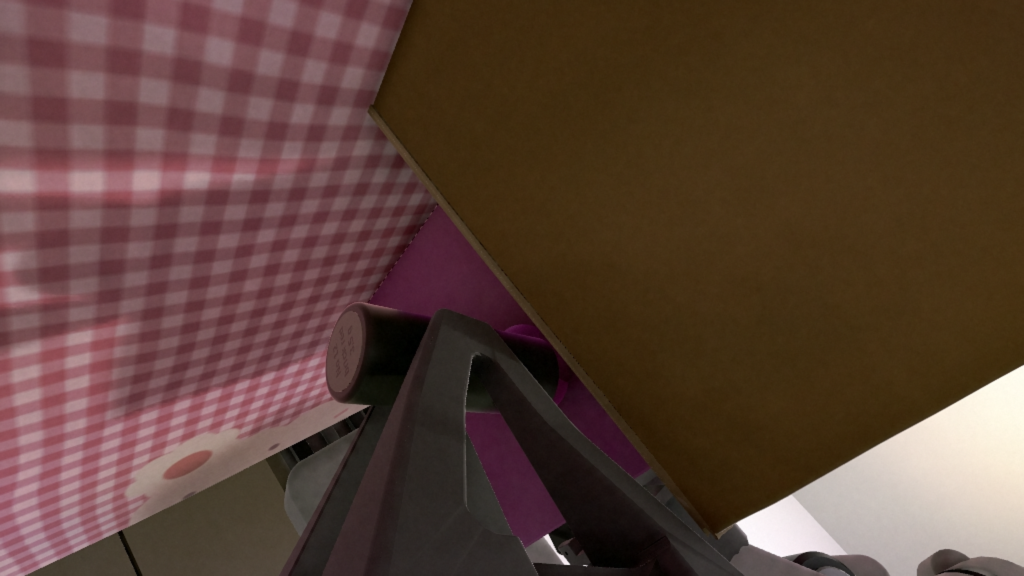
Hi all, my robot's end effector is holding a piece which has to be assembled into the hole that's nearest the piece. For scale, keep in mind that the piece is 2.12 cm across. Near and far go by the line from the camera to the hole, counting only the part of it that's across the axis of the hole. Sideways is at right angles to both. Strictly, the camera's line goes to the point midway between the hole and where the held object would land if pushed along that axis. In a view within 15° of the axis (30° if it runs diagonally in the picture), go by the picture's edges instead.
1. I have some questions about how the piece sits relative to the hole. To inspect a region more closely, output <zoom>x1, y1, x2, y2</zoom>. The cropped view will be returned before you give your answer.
<zoom>180, 116, 640, 576</zoom>
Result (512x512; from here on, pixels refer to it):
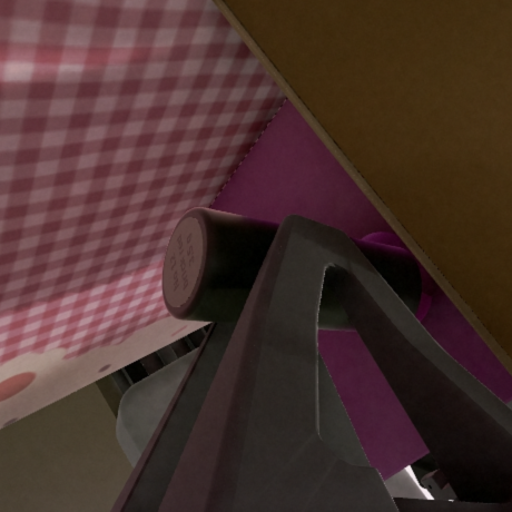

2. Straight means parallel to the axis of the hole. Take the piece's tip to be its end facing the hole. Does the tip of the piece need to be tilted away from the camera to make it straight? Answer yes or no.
yes

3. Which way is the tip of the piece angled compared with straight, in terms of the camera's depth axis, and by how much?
Toward the camera, 5°

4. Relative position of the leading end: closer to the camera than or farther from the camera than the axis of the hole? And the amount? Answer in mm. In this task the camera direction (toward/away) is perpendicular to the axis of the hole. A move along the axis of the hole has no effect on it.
Closer, 3.7 mm

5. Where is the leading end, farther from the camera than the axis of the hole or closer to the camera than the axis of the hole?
Closer

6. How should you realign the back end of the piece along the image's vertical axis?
Tilt it down

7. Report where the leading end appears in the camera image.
[390, 289]

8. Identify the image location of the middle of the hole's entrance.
[387, 281]

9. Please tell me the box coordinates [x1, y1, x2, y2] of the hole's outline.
[346, 232, 432, 330]

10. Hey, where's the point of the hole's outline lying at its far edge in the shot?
[353, 299]

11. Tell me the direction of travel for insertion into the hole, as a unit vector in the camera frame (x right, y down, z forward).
[0.55, -0.14, 0.82]

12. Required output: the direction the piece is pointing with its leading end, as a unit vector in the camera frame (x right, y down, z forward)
[0.75, 0.21, 0.63]

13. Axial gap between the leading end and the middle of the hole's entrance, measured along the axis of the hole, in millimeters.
5.4 mm

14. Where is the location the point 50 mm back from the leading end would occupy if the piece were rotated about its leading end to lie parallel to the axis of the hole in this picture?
[239, 370]

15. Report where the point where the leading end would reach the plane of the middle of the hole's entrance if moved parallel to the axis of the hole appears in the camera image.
[401, 283]
